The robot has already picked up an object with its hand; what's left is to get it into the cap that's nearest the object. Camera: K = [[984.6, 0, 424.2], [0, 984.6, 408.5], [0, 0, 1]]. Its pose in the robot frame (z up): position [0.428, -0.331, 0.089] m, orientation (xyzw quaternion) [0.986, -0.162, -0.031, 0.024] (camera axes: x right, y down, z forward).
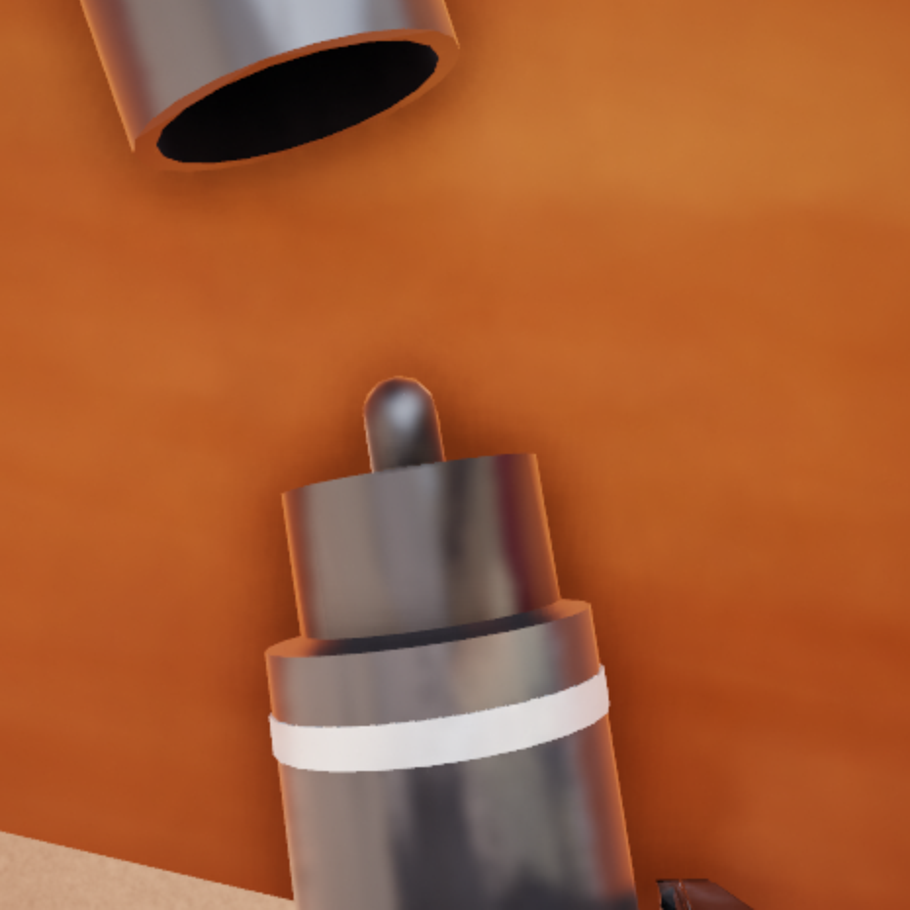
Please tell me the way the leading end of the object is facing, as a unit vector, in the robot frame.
[0.17, 0.97, -0.17]

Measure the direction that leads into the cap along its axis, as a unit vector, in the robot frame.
[0.00, 1.00, 0.00]

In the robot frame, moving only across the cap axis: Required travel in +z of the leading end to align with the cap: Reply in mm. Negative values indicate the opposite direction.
+4

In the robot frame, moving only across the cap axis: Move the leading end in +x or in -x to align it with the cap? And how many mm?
0 mm

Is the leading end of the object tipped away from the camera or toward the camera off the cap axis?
Away

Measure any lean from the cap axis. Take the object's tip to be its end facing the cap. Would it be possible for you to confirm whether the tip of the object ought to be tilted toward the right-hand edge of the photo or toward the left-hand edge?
It ought to be tilted toward the left-hand edge.

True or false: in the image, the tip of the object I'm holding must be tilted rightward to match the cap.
False

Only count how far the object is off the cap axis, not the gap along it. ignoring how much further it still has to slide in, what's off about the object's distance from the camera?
it's too far

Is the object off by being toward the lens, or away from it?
Away from the lens, 4 mm.
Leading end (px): (394, 377)
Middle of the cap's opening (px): (300, 106)
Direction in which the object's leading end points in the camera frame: [-0.14, -0.98, 0.12]
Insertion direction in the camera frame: [-0.32, -0.95, -0.04]
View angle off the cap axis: 74°
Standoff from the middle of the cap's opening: 18 mm
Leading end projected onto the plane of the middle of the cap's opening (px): (307, 122)
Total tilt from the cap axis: 14°
